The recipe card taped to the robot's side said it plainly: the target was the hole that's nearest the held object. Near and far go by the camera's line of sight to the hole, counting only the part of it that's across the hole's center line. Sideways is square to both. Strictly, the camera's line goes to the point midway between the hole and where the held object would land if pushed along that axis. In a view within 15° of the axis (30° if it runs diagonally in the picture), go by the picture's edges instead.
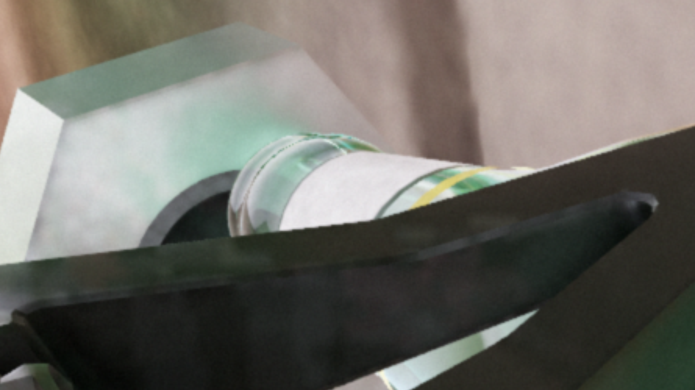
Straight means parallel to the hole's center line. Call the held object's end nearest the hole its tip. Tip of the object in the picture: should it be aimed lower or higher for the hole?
higher

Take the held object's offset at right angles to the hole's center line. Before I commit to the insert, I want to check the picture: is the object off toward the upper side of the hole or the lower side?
It's off toward the upper side in the picture.

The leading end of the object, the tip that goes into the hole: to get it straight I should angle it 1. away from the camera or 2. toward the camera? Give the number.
2

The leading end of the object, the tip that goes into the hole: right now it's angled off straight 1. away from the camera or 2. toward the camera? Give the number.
1

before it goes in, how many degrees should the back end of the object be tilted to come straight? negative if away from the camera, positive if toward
-5°
